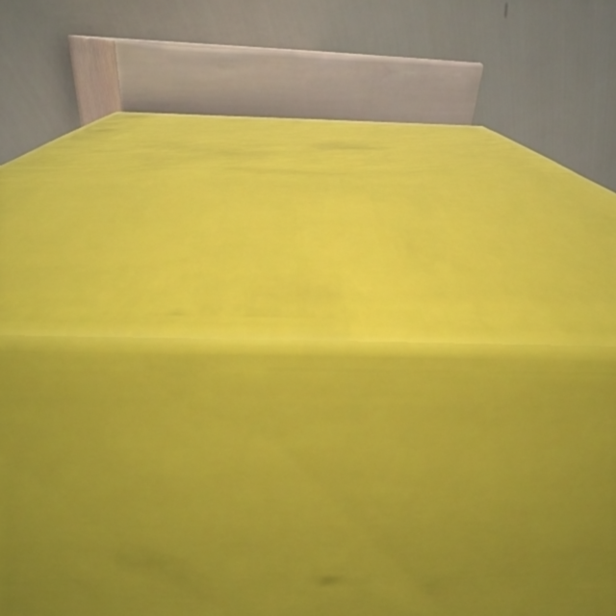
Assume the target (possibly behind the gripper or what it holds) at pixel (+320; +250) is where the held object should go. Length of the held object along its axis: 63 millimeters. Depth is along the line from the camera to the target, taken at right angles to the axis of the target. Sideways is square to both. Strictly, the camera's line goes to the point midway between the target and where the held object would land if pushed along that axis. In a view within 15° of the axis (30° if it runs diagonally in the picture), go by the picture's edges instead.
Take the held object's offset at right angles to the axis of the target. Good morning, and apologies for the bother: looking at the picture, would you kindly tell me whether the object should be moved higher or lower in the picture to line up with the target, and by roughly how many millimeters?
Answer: Higher, by 8.6 mm

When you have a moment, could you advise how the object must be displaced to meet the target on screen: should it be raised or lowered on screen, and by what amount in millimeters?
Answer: Raised, 8.6 mm

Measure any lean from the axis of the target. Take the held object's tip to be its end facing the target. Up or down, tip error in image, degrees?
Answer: Up 18°

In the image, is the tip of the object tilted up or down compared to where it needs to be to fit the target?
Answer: up

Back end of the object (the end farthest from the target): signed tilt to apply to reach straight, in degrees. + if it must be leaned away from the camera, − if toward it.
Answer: 19°

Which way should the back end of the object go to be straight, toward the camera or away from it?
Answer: Away from the camera, by 19°.

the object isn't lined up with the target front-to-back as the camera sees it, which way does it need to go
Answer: back, away from the camera

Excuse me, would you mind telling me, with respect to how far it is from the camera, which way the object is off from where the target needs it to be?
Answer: Too near the camera

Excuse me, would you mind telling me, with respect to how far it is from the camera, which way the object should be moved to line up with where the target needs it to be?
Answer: Farther from the camera
